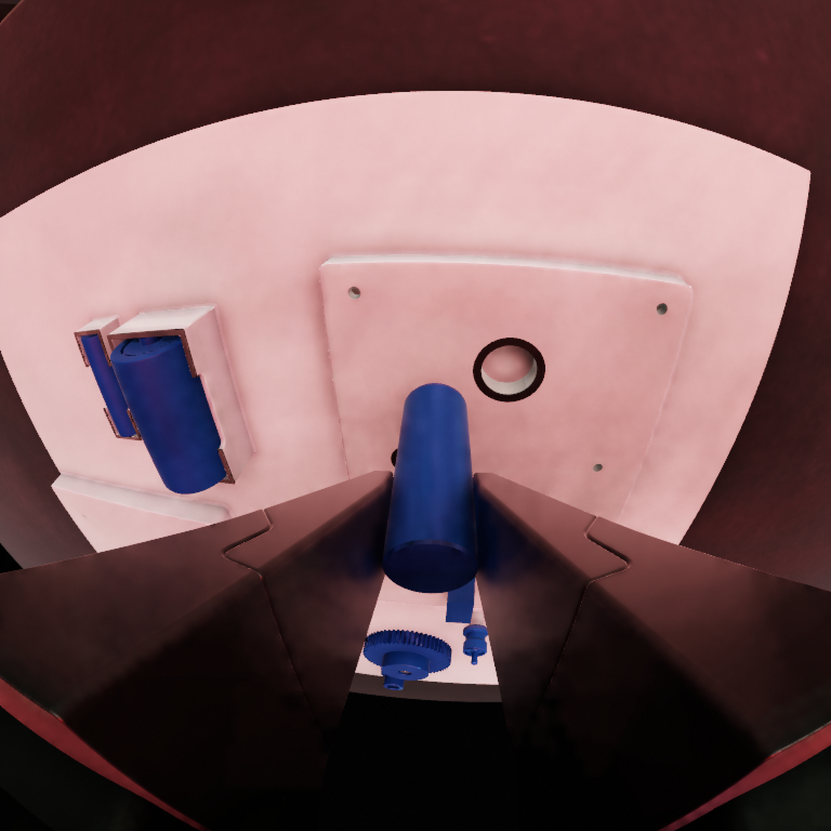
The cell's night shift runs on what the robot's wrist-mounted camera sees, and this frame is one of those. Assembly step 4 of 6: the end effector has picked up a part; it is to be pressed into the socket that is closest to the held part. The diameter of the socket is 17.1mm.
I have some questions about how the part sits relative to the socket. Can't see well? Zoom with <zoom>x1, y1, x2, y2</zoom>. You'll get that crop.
<zoom>260, 300, 610, 650</zoom>
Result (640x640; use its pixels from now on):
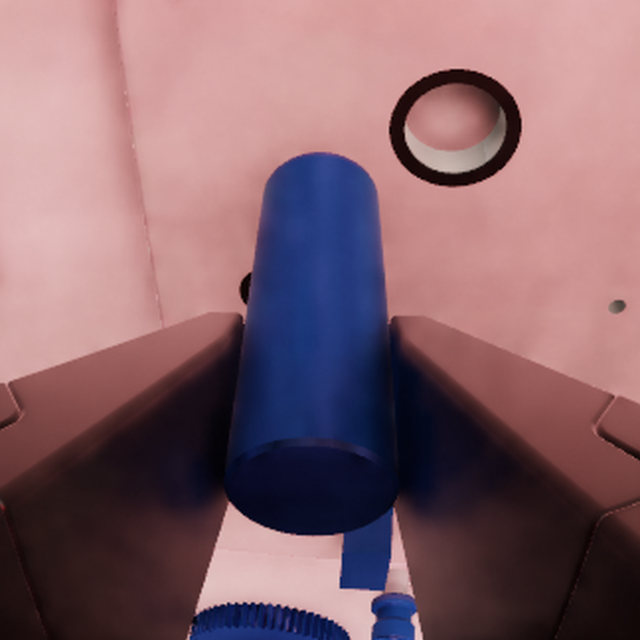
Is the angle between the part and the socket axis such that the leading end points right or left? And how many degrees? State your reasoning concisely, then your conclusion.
Leading end at (320, 200)
30 mm back along its center line: (316, 351)
If it were straight, that would be at (299, 351)
The difference has a component of 16.2 px right
At about 9.02 px/mm, that's 16.2 / 9.02 = 1.8 mm
Its tail end leans asin(1.8 / 30) = 3° that way, so its leading end points left
Final answer: 3° left
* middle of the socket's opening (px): (455, 130)
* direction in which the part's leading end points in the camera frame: [0.05, -0.57, 0.82]
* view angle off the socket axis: 29°
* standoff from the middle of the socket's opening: 21.6 mm
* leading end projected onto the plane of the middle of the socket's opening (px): (330, 128)
